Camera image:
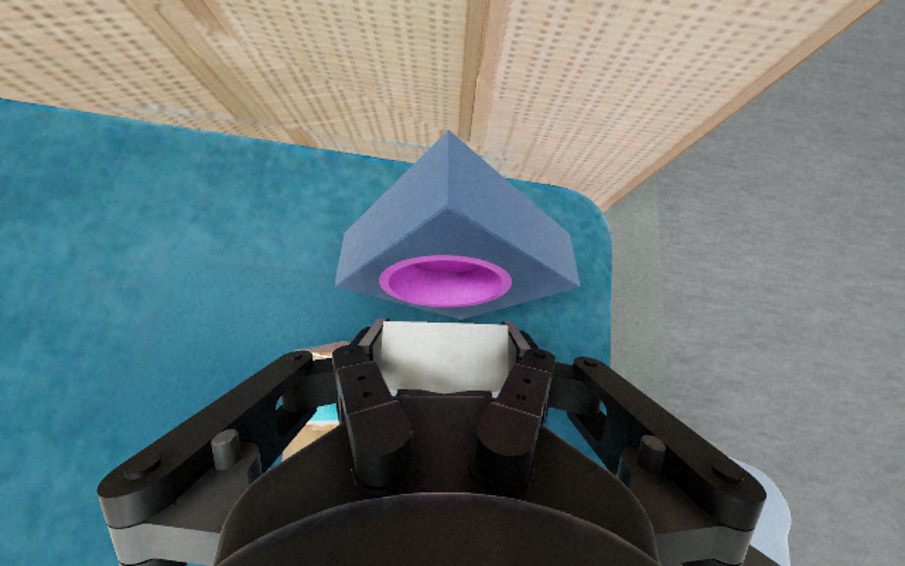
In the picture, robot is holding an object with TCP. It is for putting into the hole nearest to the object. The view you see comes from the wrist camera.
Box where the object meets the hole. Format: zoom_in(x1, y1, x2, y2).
zoom_in(350, 180, 570, 400)
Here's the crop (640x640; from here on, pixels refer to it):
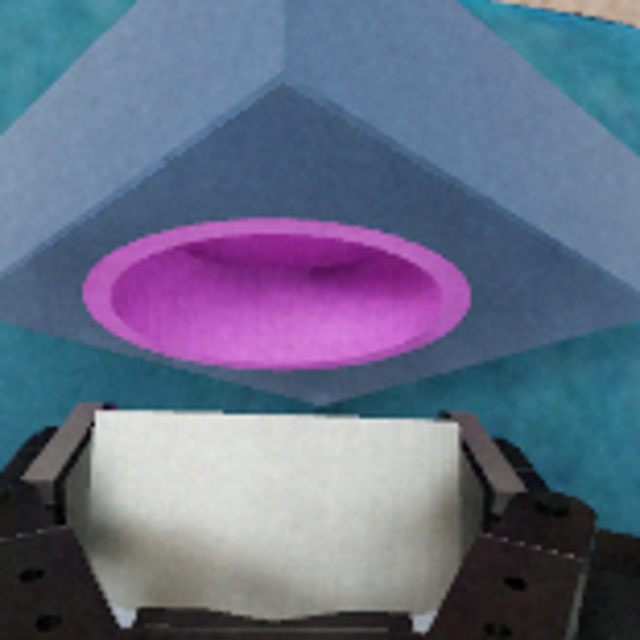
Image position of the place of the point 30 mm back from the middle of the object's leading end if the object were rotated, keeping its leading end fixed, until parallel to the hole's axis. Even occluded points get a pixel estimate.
(275, 591)
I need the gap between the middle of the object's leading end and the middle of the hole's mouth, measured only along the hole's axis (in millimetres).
23 mm
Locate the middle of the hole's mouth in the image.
(277, 311)
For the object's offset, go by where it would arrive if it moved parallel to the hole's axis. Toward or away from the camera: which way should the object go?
Away from the camera
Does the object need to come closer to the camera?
No.
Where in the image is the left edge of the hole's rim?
(112, 309)
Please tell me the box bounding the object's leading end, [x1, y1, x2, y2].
[95, 411, 459, 423]
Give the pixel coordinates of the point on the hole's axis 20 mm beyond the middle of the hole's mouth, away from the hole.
(276, 408)
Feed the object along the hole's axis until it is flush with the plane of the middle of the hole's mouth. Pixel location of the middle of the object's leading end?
(279, 303)
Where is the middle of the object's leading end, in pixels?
(278, 417)
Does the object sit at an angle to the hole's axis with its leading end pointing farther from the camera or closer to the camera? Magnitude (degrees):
closer, 14°
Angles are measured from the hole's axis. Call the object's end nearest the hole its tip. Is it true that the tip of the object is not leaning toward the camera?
No
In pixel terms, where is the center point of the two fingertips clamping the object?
(276, 455)
